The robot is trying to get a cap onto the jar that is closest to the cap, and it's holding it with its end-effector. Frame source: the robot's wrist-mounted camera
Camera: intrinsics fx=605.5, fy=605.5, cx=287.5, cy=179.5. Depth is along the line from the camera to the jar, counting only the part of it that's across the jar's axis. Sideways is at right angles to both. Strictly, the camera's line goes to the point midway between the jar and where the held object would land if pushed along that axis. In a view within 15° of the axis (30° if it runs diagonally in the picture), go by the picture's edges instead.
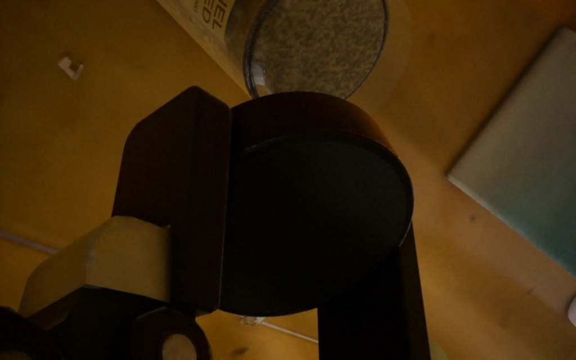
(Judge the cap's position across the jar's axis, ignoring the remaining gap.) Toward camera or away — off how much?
18.9 mm toward the camera.

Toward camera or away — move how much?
18.9 mm away from the camera.

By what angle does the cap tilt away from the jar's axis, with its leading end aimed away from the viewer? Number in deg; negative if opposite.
+12

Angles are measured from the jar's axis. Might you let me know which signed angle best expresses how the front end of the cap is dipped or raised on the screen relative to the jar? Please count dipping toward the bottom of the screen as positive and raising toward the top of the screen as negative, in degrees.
-12°
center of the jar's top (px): x=346, y=67
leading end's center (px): x=280, y=192
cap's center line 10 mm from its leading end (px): x=294, y=227
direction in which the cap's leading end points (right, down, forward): [-0.26, -0.62, 0.74]
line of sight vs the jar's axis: 48 deg
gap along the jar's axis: 26.7 mm
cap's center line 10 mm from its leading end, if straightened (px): x=309, y=224
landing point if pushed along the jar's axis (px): x=218, y=120
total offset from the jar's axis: 34.4 mm
